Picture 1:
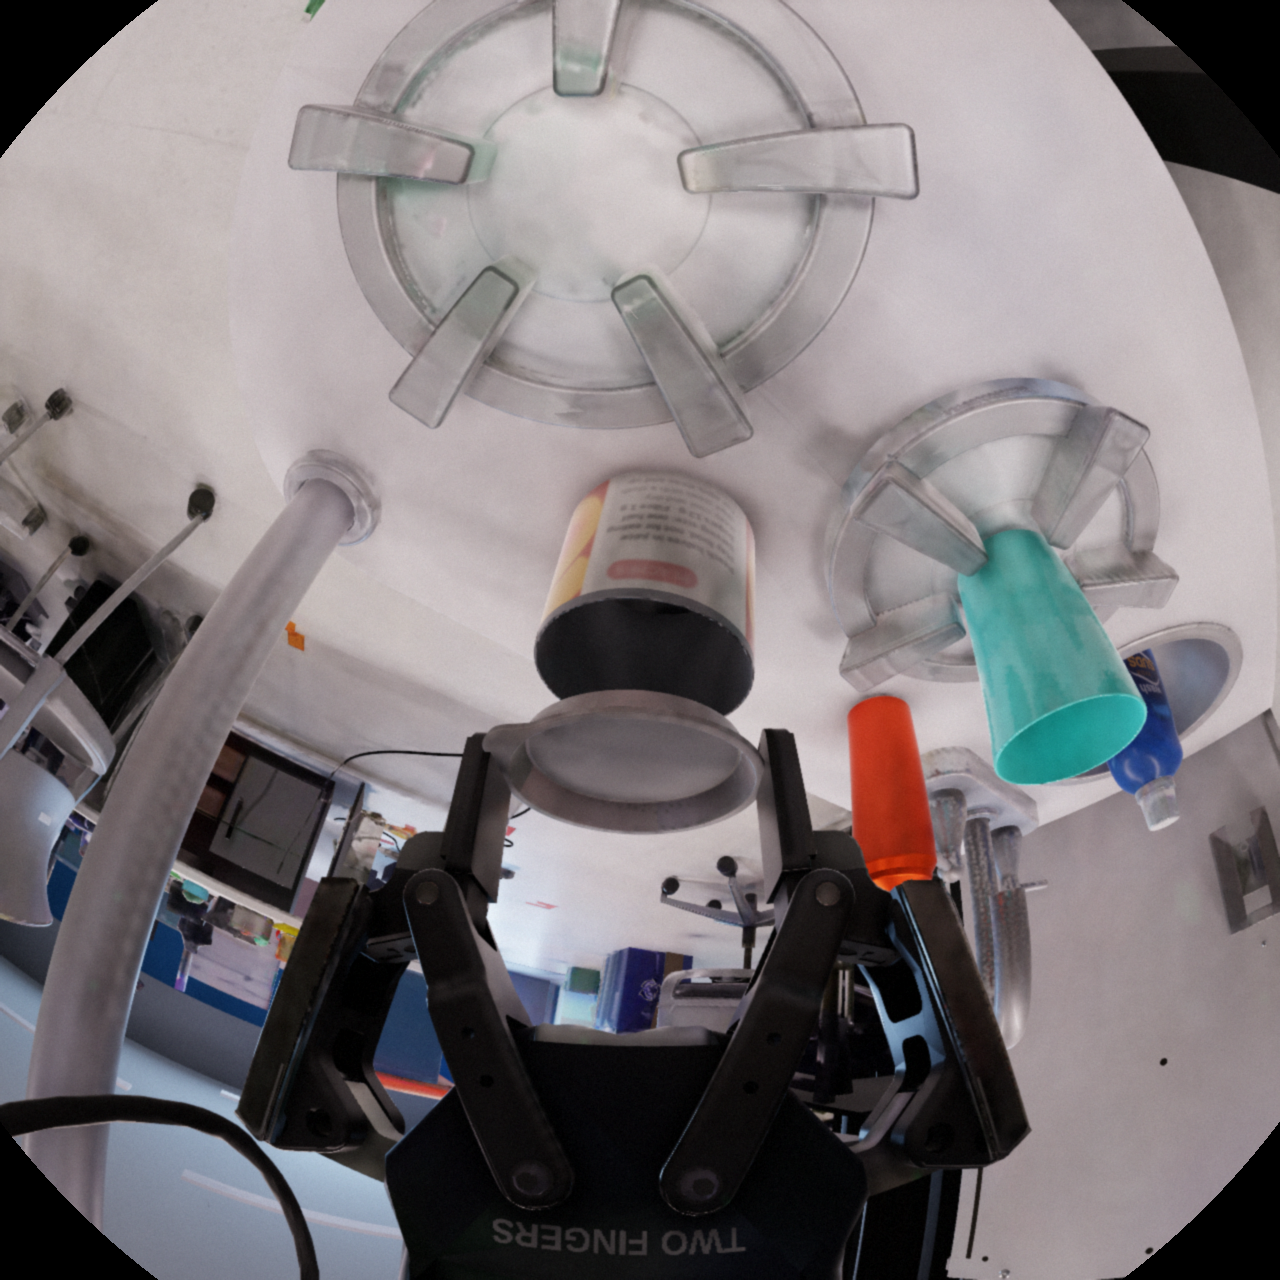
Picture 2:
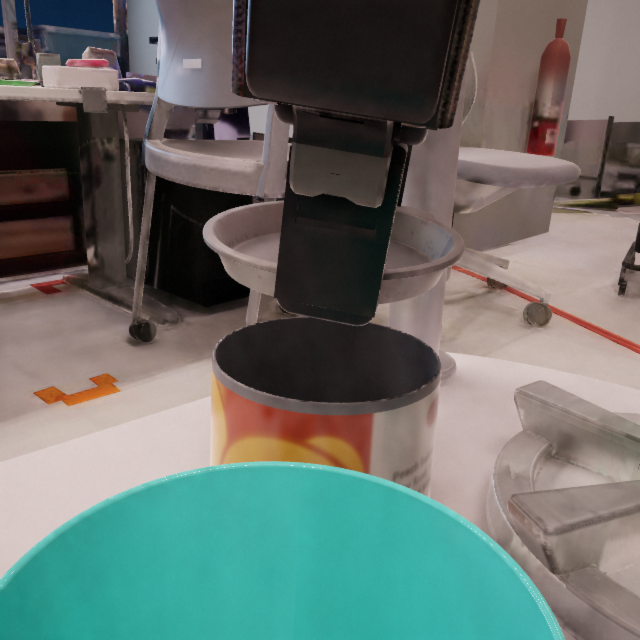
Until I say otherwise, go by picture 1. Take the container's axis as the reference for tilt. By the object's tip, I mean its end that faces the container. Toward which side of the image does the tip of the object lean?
Left
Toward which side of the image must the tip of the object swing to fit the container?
Right
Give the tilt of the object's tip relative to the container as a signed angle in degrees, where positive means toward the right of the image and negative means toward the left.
-5°
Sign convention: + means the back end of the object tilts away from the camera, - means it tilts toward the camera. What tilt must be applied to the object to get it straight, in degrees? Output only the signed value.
+2
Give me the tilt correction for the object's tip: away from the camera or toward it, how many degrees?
Toward the camera, 2°
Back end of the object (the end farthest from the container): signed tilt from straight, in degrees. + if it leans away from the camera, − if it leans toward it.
-2°
